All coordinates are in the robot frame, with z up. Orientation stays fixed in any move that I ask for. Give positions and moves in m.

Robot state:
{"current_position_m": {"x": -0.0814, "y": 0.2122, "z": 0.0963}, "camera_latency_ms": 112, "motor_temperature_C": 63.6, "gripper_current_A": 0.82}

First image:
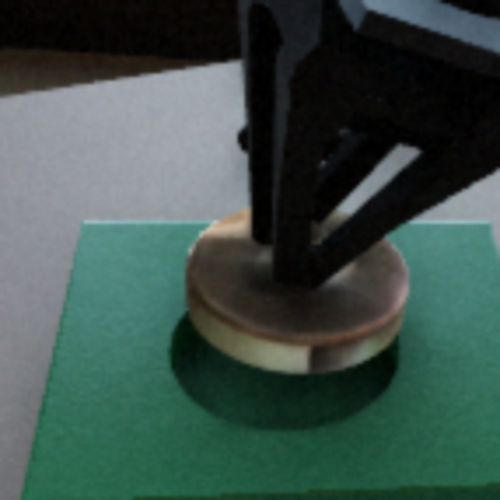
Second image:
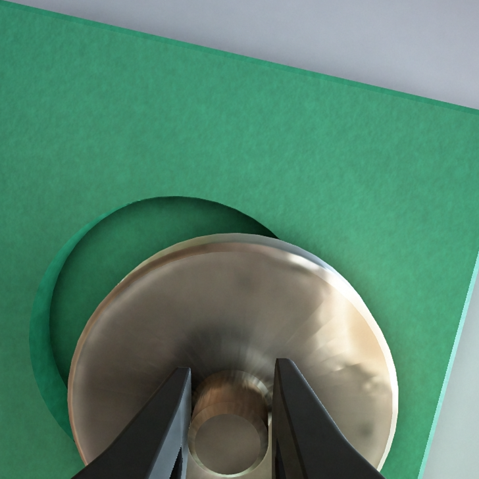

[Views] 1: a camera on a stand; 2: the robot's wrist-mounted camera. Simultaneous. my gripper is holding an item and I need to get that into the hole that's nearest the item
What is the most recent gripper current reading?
0.82 A

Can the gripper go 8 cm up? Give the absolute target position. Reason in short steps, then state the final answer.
Now at {"x": -0.0814, "y": 0.2122, "z": 0.0963}
Move by {"x": 0.0000, "y": 0.0000, "z": 0.0800}
x: -0.0814 + 0.0000 = -0.0814
y: 0.2122 + 0.0000 = 0.2122
z: 0.0963 + 0.0800 = 0.1763
Answer: {"x": -0.0814, "y": 0.2122, "z": 0.1763}
